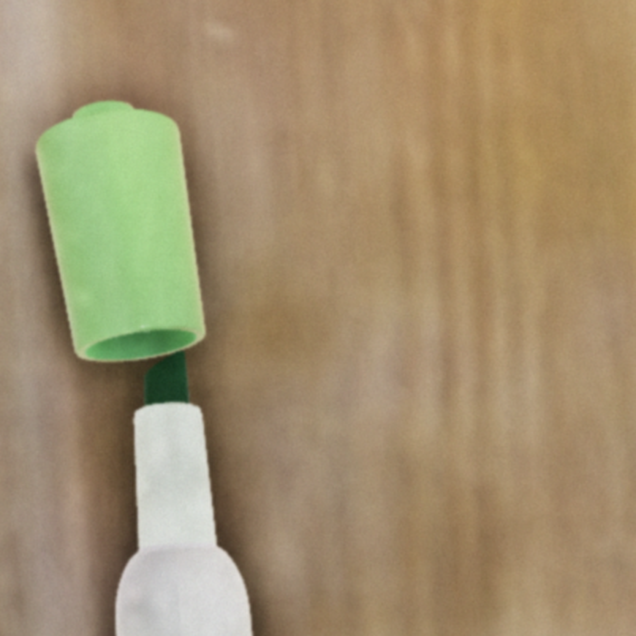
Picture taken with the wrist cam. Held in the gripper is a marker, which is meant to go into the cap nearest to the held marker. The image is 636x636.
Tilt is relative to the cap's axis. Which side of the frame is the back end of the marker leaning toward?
Left

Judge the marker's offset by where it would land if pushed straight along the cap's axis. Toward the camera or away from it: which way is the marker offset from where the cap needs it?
Toward

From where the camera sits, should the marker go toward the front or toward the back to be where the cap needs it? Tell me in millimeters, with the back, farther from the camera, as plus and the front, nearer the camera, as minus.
+1.8 mm

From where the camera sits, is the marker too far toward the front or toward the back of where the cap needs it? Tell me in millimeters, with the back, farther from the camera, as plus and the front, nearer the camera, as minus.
-1.8 mm

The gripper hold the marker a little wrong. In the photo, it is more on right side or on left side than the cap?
Right side

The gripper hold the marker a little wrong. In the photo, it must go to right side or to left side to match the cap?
Left side

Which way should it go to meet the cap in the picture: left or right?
Left
